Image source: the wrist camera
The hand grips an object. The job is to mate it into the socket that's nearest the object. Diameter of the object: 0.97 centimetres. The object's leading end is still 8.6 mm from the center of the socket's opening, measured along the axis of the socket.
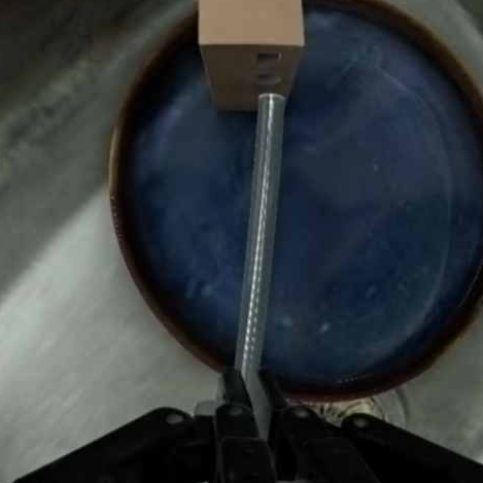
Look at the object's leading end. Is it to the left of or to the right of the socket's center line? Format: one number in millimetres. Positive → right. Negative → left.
2.1
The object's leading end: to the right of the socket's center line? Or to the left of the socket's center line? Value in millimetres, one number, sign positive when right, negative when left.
2.1
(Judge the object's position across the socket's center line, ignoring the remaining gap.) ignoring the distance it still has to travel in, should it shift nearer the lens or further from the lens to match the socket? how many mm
further from the lens, 2.2 mm
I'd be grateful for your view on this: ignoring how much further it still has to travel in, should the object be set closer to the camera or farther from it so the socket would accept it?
farther
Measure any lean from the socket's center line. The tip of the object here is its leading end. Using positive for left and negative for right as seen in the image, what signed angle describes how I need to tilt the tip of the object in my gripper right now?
4°
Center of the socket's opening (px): (266,79)
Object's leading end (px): (271,97)
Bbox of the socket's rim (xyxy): [251, 74, 280, 84]
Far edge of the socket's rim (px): (266,84)
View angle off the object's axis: 70°
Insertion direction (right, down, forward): [0.01, -0.98, -0.19]
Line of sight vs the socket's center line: 69°
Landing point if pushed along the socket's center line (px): (271,77)
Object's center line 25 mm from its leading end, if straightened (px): (272,159)
